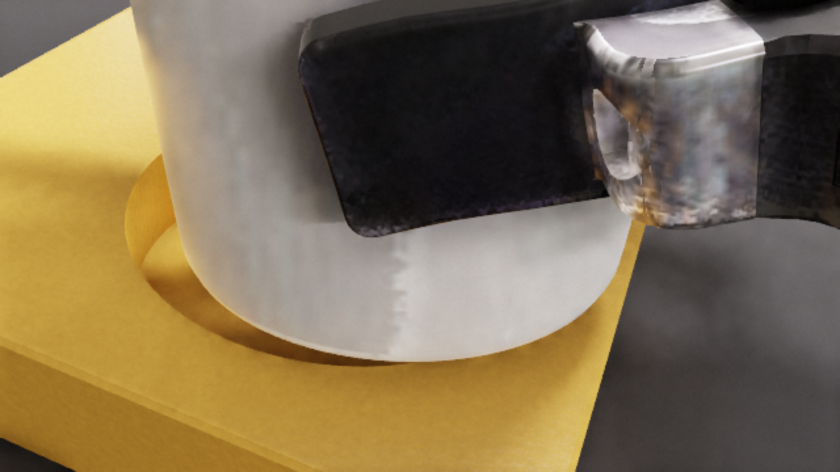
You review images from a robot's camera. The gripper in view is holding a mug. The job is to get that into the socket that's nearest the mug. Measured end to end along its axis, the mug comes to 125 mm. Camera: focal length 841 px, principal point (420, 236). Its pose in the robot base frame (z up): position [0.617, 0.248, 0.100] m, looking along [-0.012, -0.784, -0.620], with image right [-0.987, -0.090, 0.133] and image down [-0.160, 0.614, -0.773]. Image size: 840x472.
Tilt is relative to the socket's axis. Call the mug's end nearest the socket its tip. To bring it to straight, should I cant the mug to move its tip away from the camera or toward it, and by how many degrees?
Tip away from the camera, 5°
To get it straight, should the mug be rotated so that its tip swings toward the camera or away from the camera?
Away from the camera
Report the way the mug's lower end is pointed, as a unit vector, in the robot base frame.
[-0.10, 0.08, -0.99]
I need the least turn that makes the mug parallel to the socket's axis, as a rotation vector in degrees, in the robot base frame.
[-4, -6, 0]
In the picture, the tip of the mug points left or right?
right
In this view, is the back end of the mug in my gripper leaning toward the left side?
Yes
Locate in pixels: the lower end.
(402, 228)
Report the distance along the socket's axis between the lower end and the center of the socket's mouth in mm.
6.2 mm
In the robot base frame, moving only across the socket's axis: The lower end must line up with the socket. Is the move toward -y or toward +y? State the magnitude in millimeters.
-y, 9.5 mm
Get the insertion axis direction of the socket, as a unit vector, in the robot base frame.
[0.00, 0.00, -1.00]
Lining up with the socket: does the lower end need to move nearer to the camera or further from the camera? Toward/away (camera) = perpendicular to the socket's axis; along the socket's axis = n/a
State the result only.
further
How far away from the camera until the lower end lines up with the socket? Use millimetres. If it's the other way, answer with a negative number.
10.1
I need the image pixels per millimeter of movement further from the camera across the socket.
3.4
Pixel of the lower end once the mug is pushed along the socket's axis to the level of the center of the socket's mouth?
(398, 256)
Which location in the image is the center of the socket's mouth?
(344, 213)
